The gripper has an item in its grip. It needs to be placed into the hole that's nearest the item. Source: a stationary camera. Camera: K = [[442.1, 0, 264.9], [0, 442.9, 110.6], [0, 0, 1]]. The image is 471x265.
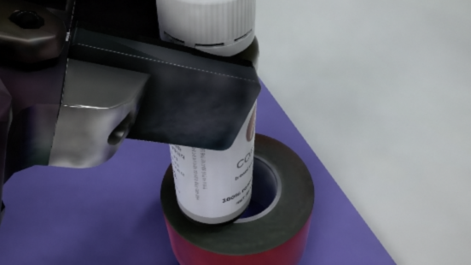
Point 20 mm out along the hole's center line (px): (237, 144)
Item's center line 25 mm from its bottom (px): (212, 147)
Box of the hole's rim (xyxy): [197, 154, 276, 218]
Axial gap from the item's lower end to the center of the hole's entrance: 0.5 mm
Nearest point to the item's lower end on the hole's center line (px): (237, 183)
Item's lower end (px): (214, 198)
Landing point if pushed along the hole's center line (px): (214, 199)
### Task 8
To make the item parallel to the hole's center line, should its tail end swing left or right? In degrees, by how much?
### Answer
1° left
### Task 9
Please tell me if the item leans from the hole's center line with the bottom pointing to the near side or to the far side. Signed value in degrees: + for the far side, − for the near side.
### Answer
+1
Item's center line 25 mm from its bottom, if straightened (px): (210, 146)
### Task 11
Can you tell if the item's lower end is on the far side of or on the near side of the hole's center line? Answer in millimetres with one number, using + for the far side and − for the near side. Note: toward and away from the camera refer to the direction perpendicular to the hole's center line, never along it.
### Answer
-5.5
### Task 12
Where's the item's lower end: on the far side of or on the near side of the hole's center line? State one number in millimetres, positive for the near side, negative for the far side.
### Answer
+5.5
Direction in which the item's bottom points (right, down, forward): [-0.06, 0.72, 0.69]
